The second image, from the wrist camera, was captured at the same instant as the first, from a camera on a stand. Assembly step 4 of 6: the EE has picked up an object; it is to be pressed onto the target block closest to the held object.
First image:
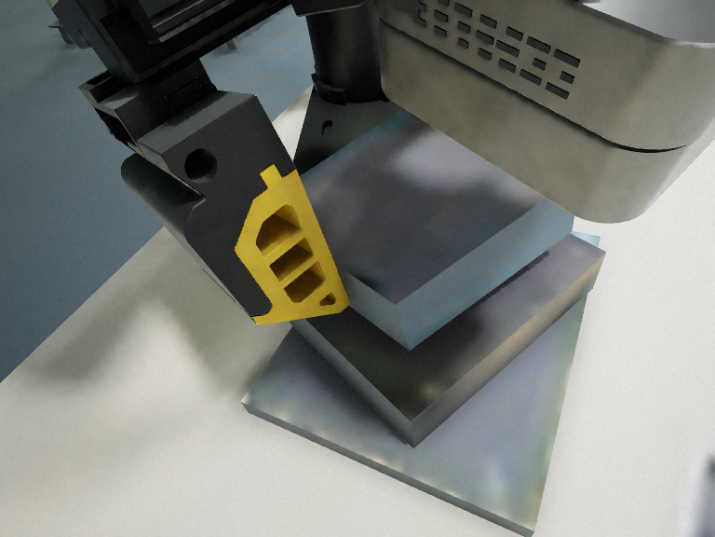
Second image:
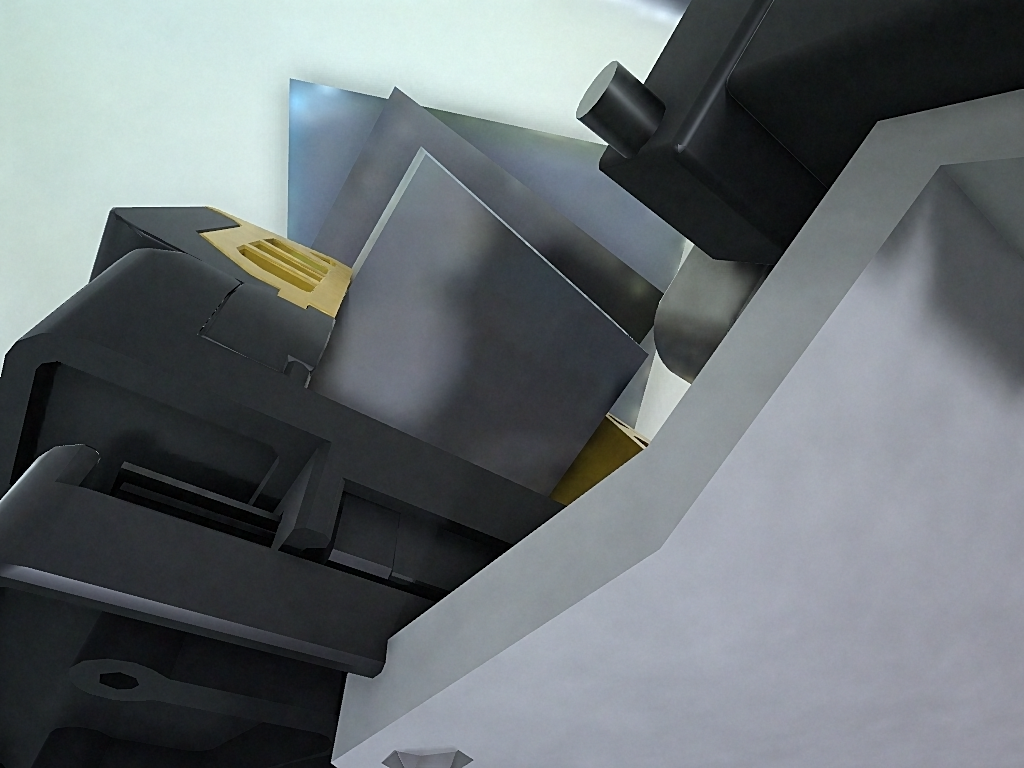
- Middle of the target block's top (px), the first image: [438, 272]

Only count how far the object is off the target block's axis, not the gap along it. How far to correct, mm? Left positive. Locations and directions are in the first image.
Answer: -8.2 mm

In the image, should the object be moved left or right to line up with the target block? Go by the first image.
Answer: Right
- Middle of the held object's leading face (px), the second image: [461, 353]
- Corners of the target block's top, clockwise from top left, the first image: [276, 291], [453, 171], [606, 252], [412, 430]
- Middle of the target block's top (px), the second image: [478, 310]

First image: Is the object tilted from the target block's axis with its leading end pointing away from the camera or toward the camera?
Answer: Away

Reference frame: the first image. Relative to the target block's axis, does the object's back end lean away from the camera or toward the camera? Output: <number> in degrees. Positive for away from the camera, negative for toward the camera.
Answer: -3
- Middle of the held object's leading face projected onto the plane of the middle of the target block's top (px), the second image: [460, 344]

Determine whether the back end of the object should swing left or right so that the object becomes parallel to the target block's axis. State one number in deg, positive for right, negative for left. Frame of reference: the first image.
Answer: 6

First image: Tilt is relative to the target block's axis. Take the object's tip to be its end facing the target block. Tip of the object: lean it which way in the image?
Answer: Left
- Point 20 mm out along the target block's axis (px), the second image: [483, 330]
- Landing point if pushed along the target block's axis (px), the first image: [414, 258]
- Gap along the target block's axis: 8.1 mm

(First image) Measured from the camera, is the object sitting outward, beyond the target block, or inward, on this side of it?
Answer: Outward

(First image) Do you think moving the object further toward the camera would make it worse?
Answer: No
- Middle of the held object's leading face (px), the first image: [413, 242]
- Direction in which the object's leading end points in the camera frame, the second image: [-0.18, -0.44, 0.88]
